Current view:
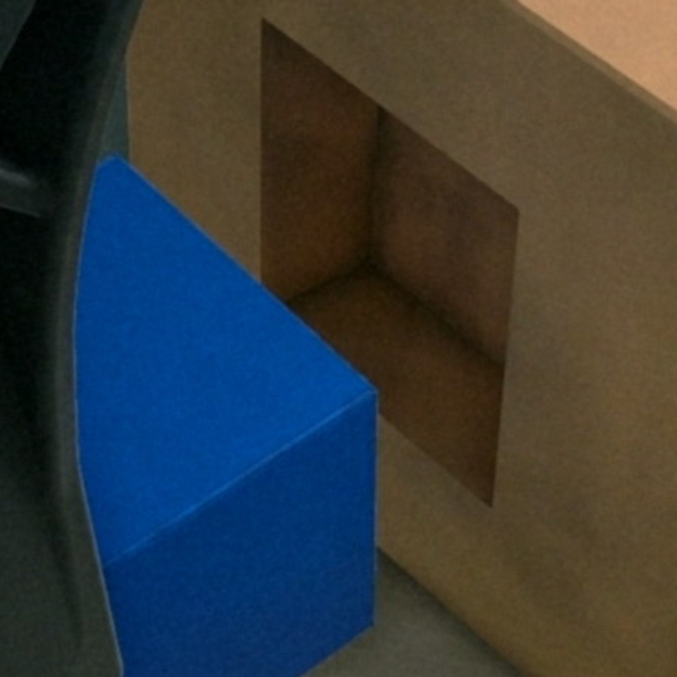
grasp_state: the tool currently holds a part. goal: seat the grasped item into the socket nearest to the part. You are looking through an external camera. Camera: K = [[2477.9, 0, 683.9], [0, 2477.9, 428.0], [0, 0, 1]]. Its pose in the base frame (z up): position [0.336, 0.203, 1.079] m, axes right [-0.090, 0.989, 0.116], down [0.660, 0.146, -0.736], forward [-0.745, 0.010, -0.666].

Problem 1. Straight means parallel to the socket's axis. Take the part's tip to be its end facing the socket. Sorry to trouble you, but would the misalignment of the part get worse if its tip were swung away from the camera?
No
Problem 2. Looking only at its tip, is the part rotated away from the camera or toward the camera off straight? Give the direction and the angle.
Toward the camera, 5°
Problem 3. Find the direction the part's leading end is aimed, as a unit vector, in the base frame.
[-0.77, 0.63, 0.13]
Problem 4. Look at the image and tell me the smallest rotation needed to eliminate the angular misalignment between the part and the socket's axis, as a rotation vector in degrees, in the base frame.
[-5, -6, -1]
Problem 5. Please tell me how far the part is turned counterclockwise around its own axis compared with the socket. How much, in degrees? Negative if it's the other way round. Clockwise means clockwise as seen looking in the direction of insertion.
-6
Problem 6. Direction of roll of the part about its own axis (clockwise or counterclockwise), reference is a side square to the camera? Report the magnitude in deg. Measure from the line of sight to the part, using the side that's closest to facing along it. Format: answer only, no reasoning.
33° counterclockwise
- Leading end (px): (249, 395)
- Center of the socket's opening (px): (378, 266)
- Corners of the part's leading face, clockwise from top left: (114, 149), (379, 389), (376, 626), (141, 400)
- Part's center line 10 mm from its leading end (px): (178, 440)
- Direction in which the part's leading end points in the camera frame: [0.70, -0.51, 0.49]
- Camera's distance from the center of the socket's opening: 29.5 cm
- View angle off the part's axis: 68°
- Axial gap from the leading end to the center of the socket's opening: 22.2 mm
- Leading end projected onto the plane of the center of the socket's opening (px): (400, 320)
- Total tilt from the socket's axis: 7°
